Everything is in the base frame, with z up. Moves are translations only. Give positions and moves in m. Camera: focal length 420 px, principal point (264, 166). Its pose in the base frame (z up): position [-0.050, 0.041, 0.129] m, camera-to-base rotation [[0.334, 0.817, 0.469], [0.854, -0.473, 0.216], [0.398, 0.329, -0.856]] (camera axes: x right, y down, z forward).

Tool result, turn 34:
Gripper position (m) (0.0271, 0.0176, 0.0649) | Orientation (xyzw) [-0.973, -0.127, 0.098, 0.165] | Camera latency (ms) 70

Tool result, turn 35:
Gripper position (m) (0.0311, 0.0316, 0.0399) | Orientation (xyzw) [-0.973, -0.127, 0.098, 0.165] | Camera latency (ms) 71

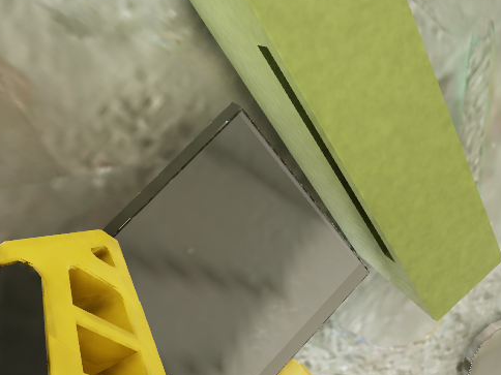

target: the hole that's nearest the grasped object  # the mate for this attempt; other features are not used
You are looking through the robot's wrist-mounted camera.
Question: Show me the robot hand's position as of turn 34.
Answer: (0.0271, 0.0176, 0.0649)
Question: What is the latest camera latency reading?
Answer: 71 ms
